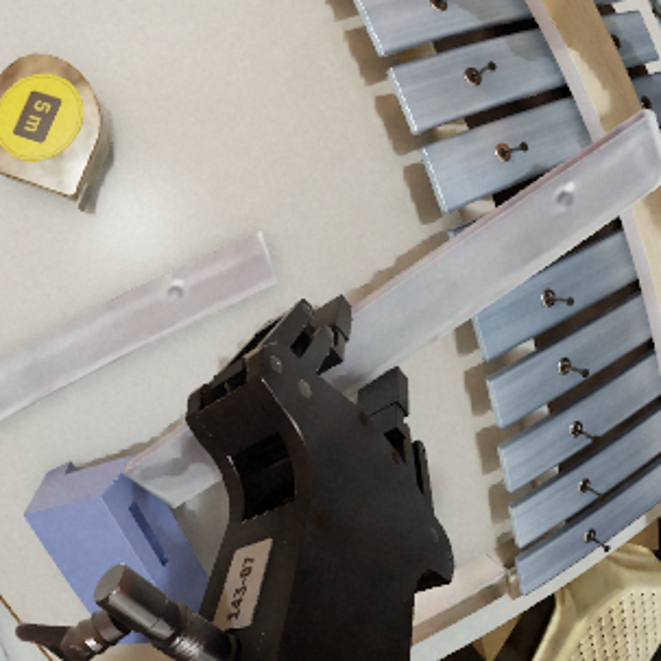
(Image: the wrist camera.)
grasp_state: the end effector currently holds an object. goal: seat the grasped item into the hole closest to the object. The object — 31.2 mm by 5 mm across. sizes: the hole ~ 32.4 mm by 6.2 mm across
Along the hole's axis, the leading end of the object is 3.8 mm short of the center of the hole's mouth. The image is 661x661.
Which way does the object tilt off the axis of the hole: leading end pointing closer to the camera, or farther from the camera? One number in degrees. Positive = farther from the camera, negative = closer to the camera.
+3.2
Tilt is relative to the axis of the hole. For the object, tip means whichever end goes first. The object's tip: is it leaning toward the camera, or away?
away
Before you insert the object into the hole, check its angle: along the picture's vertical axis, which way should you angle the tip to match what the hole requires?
Up
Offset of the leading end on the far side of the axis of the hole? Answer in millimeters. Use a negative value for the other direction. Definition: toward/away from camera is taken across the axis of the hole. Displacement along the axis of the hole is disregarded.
+2.0
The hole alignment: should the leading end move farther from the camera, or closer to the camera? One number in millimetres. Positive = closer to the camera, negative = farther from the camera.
+2.0
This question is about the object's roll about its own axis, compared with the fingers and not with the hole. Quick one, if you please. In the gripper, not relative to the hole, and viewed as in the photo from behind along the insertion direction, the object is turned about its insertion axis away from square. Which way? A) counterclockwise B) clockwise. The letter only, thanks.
A
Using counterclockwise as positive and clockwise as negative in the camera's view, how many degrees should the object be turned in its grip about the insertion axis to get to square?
-13.7°
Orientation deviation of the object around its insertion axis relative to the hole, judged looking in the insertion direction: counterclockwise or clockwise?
counterclockwise
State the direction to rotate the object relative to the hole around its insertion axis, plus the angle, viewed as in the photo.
clockwise, 25.1°
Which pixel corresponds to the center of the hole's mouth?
[149, 534]
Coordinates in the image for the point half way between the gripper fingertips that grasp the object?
[355, 353]
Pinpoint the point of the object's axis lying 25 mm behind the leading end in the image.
[189, 461]
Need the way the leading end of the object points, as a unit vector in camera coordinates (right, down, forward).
[-0.75, 0.51, 0.41]
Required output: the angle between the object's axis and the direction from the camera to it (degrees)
52.7
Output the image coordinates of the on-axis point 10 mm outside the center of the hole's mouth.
[167, 531]
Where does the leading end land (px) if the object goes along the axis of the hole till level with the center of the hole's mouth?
[142, 489]
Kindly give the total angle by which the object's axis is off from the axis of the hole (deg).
15.2
